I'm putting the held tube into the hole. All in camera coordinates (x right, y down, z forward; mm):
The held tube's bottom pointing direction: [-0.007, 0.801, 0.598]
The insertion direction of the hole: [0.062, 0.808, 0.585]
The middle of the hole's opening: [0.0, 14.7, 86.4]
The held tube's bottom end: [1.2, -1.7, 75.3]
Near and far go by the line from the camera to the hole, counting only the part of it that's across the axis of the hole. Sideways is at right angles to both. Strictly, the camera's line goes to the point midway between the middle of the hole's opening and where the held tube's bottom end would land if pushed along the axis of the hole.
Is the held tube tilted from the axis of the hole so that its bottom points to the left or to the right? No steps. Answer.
Left
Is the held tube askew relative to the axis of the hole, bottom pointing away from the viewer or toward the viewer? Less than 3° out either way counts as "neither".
neither
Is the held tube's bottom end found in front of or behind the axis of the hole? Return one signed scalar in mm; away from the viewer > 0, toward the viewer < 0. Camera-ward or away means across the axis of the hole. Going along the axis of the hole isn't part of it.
+0.6
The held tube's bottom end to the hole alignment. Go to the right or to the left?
Left
